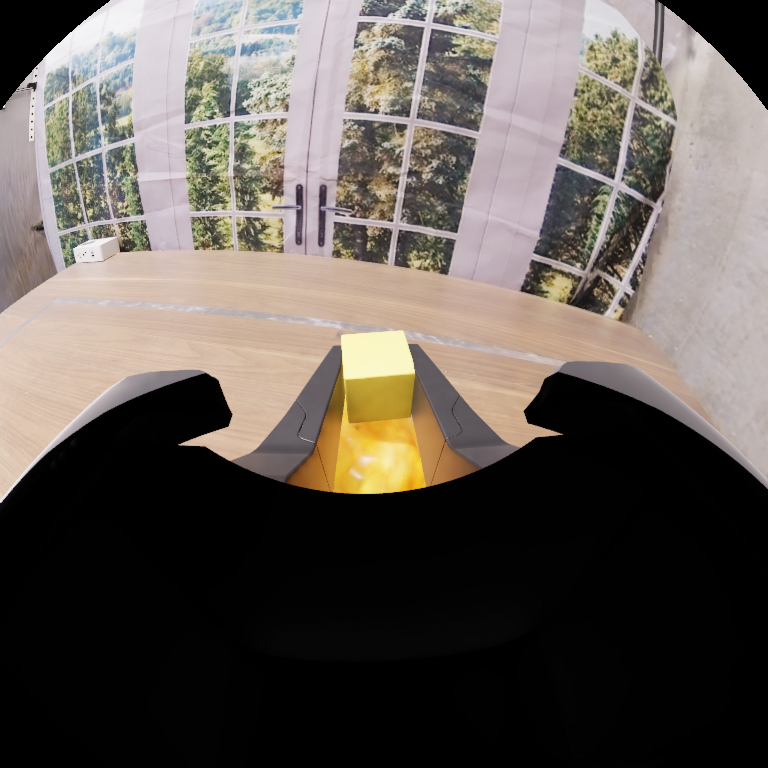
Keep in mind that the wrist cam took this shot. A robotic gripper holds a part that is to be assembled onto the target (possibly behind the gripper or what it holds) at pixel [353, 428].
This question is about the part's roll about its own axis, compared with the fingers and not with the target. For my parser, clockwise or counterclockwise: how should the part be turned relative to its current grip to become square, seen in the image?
clockwise
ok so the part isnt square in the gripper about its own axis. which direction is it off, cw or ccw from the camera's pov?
ccw
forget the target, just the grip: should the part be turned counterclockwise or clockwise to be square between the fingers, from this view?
clockwise
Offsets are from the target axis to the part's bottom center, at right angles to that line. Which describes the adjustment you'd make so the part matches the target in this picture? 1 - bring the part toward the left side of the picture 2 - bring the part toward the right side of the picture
1
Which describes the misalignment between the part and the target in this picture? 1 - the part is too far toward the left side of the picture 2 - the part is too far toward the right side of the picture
2
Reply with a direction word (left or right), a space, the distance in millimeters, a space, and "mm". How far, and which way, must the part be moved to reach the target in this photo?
left 8.1 mm
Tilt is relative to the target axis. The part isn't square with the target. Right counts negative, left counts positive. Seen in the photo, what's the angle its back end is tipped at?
6°
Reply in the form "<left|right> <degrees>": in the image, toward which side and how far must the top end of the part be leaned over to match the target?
right 6
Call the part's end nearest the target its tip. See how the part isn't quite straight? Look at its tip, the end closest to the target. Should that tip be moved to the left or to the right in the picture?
Left
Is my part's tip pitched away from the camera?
Yes.
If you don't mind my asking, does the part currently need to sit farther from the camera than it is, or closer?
closer
